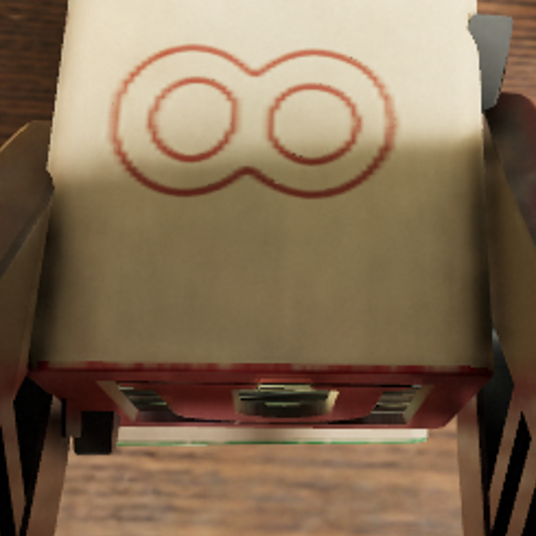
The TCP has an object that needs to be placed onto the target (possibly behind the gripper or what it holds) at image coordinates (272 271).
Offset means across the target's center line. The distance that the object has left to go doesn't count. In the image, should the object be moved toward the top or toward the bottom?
Bottom
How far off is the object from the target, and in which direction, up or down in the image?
1.7 mm up
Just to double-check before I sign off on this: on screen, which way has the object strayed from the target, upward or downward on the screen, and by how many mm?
Upward, 1.7 mm
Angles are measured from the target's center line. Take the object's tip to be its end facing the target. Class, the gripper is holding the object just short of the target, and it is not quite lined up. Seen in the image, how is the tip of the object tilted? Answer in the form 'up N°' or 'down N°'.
down 10°
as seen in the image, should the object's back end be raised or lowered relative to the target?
it should be lowered.
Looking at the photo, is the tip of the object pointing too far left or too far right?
It's pointing too far right.
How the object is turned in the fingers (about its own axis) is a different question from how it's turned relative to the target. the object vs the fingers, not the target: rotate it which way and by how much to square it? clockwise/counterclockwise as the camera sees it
counterclockwise, 2°
